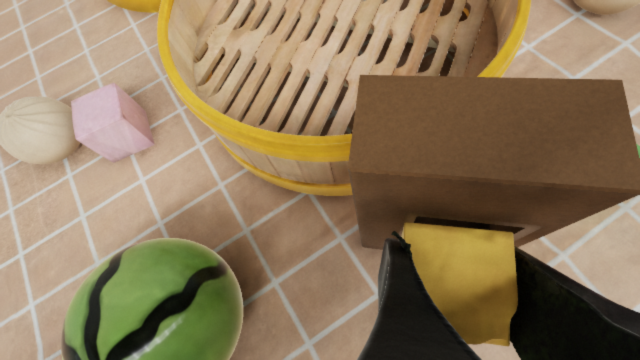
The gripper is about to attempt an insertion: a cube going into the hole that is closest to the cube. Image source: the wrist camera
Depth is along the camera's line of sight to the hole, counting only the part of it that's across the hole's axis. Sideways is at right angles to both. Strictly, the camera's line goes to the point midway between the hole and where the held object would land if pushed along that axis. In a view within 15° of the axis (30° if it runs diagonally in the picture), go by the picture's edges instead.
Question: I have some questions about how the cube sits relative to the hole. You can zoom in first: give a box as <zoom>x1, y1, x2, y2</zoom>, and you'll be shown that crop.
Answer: <zoom>310, 100, 570, 360</zoom>
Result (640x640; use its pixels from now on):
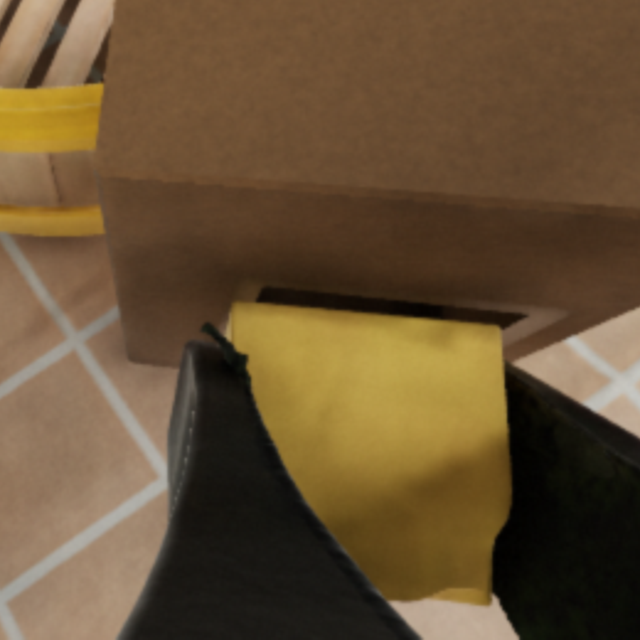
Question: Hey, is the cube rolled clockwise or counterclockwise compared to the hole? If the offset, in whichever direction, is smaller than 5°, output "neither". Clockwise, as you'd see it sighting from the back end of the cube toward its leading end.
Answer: neither
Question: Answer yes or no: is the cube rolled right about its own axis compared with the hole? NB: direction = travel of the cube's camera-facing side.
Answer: no
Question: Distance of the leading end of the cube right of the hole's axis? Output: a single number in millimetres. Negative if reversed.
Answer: -3
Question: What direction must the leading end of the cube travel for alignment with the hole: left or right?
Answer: right
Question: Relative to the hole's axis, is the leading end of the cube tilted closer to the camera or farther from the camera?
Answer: closer
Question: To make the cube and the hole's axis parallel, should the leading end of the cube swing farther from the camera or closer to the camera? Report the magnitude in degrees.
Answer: farther, 4°
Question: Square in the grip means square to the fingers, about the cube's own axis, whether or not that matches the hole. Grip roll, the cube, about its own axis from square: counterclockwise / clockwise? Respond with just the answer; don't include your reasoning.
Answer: counterclockwise
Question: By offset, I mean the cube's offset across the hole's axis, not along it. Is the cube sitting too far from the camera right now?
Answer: No
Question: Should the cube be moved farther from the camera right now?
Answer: Yes
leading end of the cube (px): (340,331)
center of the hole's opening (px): (362,327)
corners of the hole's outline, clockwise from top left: (262,286), (533,313), (444,361), (238,338)
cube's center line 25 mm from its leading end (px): (338,502)
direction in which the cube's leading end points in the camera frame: [0.13, -0.95, 0.29]
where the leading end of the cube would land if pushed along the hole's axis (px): (341,309)
